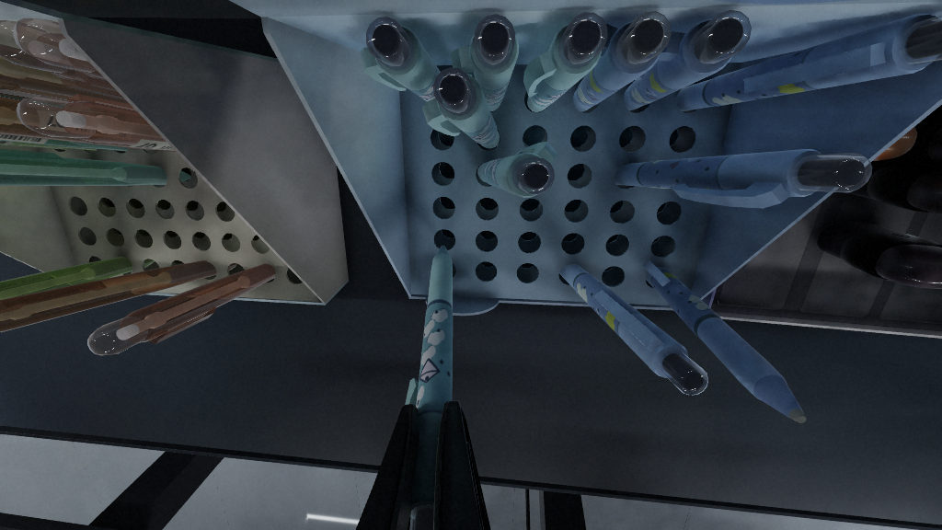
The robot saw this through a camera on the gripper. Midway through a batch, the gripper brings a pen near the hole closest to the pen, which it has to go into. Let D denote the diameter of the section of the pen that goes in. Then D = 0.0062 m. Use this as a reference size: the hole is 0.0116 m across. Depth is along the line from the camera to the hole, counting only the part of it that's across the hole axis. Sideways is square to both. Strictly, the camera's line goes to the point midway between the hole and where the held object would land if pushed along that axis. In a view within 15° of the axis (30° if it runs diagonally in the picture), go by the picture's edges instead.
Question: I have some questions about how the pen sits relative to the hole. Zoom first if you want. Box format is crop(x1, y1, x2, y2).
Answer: crop(370, 200, 470, 300)
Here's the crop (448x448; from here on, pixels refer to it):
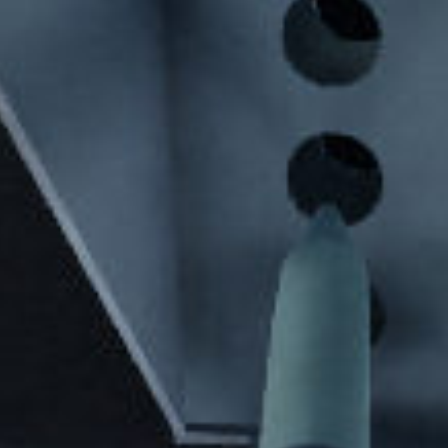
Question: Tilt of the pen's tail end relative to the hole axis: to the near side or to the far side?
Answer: far side
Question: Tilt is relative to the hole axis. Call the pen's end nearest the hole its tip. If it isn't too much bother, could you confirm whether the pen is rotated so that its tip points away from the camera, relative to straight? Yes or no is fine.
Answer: No
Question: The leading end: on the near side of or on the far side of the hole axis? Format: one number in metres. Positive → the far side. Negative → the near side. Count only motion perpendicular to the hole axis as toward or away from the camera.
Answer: 0.0018
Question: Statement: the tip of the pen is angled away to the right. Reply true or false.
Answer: false
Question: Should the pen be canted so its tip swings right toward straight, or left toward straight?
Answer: Right
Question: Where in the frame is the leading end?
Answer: (328, 211)
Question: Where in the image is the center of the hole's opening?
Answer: (334, 180)
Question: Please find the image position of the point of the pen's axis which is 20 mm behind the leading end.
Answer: (322, 308)
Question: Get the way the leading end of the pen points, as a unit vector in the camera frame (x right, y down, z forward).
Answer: [-0.03, -0.55, 0.84]
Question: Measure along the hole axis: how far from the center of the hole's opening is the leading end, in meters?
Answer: 0.0050 m
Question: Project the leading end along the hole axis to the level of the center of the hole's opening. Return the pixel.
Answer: (335, 198)
